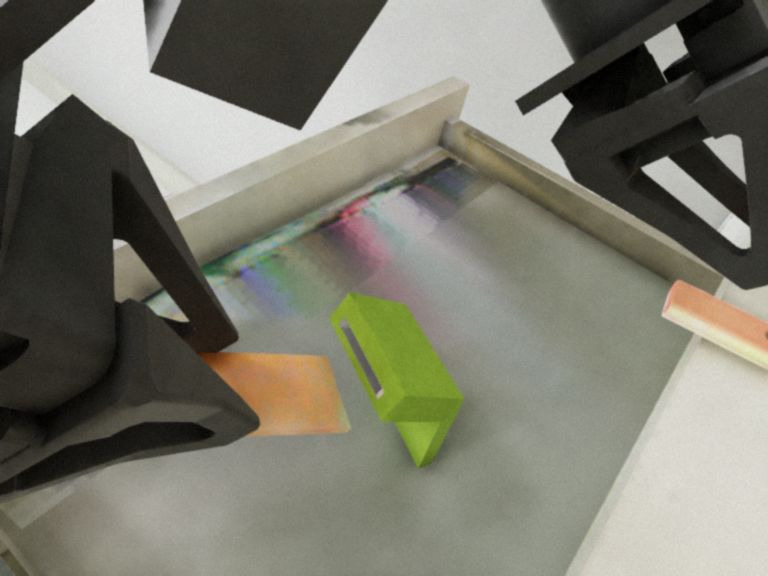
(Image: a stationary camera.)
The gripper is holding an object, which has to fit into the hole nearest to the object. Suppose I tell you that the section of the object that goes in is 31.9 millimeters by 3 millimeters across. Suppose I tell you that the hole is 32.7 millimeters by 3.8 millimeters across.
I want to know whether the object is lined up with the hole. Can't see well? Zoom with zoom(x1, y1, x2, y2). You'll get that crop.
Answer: zoom(160, 280, 430, 550)
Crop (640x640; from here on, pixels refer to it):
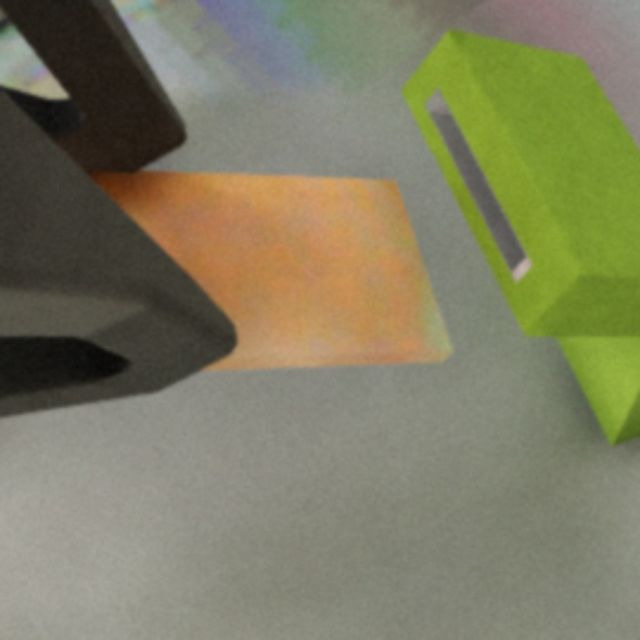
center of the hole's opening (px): (475, 180)
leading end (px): (420, 267)
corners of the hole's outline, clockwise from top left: (441, 95), (526, 256), (511, 272), (428, 111)
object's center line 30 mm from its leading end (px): (239, 266)
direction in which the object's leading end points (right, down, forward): [0.81, 0.11, 0.57]
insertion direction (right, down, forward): [0.70, 0.16, 0.70]
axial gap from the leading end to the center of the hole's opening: 3.3 mm
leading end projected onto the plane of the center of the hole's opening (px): (435, 267)
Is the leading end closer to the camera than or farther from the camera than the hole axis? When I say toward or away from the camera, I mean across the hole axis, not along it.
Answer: farther
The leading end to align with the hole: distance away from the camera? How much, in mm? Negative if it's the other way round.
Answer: -7.4
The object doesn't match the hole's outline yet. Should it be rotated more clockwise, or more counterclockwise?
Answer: It should be rotated more counterclockwise.
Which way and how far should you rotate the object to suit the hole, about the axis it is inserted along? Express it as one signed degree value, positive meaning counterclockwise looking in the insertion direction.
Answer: +3°
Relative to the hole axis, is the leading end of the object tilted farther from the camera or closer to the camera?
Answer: closer
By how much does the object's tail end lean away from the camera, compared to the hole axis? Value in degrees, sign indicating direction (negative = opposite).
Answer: 10
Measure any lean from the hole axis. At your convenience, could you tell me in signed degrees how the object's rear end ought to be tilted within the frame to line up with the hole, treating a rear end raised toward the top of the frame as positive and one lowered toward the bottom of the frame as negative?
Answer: +2°
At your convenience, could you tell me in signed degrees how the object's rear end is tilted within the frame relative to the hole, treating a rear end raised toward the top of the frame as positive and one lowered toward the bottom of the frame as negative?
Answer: -2°
